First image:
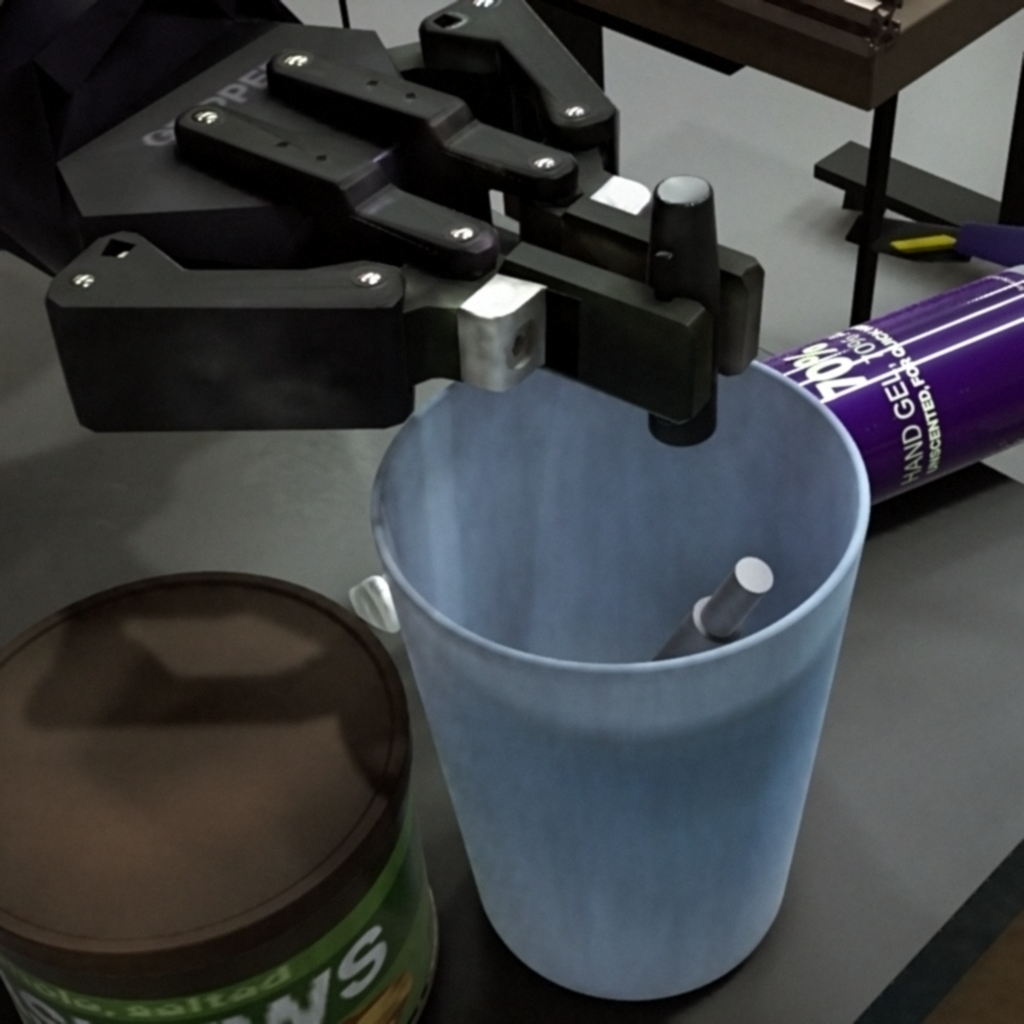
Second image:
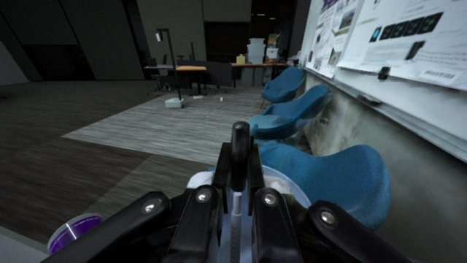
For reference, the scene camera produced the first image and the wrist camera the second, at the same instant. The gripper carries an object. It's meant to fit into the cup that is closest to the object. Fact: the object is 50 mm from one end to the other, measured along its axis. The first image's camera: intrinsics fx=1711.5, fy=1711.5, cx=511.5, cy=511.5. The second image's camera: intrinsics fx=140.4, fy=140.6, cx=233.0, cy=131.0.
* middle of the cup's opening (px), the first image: (617, 485)
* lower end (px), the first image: (682, 425)
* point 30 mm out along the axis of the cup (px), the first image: (613, 354)
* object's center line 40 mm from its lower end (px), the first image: (683, 239)
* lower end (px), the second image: (238, 185)
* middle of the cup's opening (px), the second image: (249, 206)
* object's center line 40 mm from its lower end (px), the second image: (240, 138)
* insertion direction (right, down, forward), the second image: [0.00, 0.87, 0.50]
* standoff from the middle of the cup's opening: 11.2 mm
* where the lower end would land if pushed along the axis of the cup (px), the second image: (237, 195)
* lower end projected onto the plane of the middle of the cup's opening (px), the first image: (682, 472)
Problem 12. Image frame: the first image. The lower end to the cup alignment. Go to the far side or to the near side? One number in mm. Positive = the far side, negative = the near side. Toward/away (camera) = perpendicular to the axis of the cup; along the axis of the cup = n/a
-3.2
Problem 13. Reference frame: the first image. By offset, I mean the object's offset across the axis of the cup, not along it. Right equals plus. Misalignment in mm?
11.9 mm
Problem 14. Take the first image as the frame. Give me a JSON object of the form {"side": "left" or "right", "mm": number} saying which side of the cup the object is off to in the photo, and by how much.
{"side": "right", "mm": 11.9}
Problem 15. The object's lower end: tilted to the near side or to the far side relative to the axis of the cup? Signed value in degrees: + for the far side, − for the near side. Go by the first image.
1
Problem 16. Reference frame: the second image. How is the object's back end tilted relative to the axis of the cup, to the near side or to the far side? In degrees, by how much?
far side, 1 degree
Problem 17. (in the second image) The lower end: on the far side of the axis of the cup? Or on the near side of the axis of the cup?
far side
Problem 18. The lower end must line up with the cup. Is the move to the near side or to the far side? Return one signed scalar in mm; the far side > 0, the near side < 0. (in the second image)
-8.0
